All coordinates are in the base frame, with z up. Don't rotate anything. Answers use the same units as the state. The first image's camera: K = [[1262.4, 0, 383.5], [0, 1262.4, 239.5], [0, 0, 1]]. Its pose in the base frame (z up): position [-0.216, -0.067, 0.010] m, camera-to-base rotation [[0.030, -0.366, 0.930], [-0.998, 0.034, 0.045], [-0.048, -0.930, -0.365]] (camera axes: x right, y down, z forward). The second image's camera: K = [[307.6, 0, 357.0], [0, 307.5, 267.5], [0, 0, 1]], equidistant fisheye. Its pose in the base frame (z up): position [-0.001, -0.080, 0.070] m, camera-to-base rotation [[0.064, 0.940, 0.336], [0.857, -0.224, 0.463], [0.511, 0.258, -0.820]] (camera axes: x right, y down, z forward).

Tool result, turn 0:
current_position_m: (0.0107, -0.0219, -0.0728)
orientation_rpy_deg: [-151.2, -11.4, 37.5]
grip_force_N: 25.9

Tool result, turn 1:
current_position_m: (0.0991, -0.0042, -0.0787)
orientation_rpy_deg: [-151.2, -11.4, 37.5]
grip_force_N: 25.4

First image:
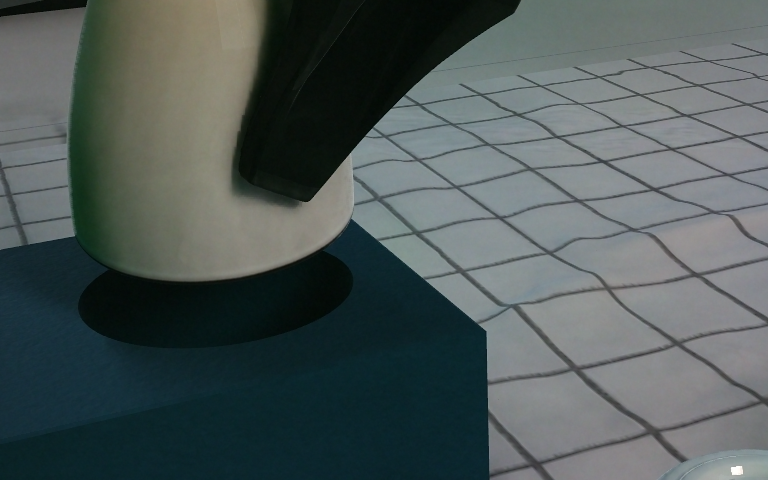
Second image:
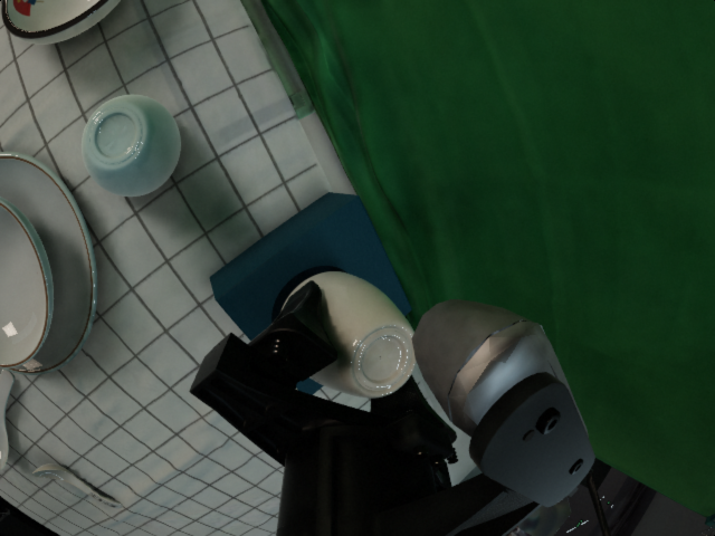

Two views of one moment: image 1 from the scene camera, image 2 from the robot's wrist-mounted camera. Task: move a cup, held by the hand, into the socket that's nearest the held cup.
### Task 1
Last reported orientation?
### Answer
[-151.2, -11.4, 37.5]
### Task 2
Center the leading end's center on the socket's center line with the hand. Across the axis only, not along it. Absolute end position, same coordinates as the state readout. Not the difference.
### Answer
(0.1015, -0.0021, -0.0787)
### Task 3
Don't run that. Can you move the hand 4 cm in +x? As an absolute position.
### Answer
(0.1391, -0.0042, -0.0787)
